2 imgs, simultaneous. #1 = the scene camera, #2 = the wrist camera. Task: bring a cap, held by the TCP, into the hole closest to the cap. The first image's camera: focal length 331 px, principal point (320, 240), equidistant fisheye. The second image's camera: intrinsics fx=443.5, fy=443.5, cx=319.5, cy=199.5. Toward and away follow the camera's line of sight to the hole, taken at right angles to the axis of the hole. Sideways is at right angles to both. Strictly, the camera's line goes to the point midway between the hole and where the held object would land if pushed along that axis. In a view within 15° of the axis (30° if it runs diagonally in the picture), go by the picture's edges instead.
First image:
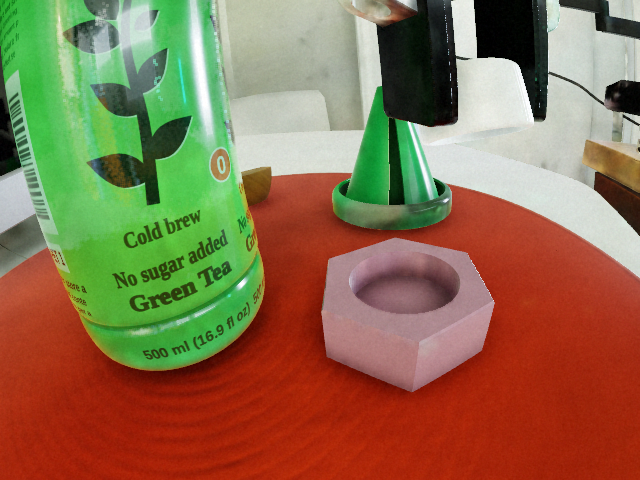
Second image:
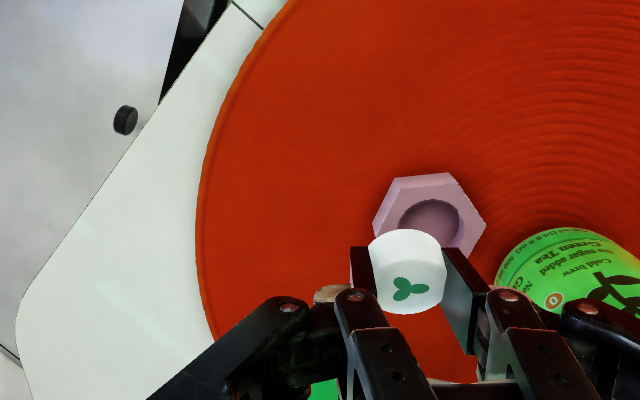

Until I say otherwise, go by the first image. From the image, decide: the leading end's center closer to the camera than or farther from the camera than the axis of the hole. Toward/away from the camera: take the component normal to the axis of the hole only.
farther
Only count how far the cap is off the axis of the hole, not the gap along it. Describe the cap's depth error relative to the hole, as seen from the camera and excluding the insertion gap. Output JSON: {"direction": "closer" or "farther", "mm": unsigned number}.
{"direction": "farther", "mm": 8.3}
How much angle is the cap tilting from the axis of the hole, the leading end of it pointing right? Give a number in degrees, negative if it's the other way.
12.6
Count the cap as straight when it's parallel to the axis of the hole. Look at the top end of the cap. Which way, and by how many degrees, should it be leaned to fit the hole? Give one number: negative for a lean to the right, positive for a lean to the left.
-12.6°
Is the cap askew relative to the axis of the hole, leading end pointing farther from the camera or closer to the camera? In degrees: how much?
closer, 14.4°
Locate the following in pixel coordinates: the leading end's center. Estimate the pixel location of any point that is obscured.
(478, 135)
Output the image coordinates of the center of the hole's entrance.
(405, 278)
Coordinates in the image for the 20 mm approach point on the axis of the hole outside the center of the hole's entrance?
(407, 213)
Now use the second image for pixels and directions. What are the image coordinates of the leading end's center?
(402, 257)
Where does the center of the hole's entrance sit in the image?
(430, 231)
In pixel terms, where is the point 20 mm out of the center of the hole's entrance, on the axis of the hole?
(440, 248)
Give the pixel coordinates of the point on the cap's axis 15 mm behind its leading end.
(407, 286)
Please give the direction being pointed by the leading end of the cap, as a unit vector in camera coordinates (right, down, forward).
[0.01, -0.60, 0.80]
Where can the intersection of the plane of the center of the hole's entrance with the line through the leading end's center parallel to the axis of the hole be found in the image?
(390, 221)
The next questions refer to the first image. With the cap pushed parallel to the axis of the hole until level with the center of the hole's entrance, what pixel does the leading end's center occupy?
(466, 268)
